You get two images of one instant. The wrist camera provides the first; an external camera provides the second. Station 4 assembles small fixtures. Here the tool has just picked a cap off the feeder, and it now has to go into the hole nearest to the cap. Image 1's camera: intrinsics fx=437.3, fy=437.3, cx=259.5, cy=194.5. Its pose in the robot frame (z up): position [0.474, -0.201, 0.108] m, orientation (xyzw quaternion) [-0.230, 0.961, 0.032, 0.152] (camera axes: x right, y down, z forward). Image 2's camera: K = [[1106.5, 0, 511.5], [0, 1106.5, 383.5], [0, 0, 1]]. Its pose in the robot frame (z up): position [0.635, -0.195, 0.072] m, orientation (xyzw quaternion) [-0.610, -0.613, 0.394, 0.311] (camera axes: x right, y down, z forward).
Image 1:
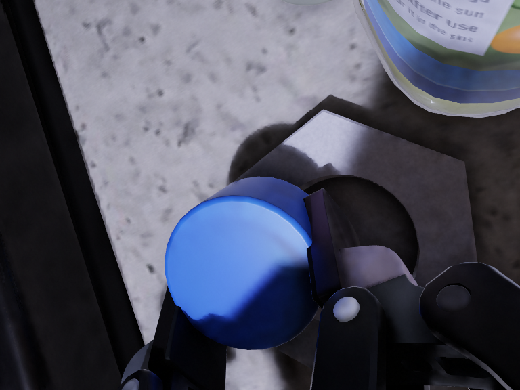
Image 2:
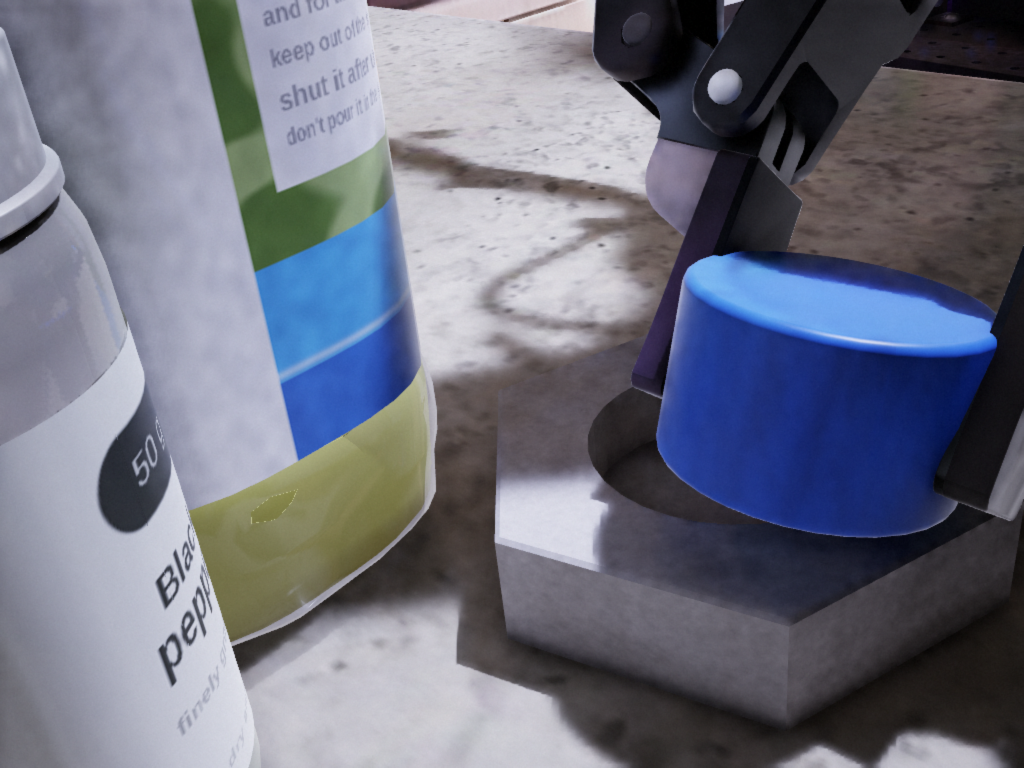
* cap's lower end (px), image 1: (264, 242)
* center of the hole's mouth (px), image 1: (339, 249)
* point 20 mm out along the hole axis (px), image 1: (329, 258)
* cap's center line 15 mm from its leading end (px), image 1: (251, 260)
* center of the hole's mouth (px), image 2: (730, 436)
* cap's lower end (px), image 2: (802, 467)
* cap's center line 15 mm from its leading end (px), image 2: (823, 369)
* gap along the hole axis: 8 mm
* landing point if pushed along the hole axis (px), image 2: (800, 509)
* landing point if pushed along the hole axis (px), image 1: (271, 240)
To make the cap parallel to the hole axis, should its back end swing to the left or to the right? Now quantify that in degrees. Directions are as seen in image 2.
9 degrees left
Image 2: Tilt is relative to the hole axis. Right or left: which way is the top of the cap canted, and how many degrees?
Right, 9 degrees
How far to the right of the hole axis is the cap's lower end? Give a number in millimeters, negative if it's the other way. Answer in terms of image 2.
11
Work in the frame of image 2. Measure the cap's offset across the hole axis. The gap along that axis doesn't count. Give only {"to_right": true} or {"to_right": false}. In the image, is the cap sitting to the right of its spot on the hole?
{"to_right": true}
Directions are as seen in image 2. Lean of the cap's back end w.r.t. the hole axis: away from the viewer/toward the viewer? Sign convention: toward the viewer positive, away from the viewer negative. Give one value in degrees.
-11
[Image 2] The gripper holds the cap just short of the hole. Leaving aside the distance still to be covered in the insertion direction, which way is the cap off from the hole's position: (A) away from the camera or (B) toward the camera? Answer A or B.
B
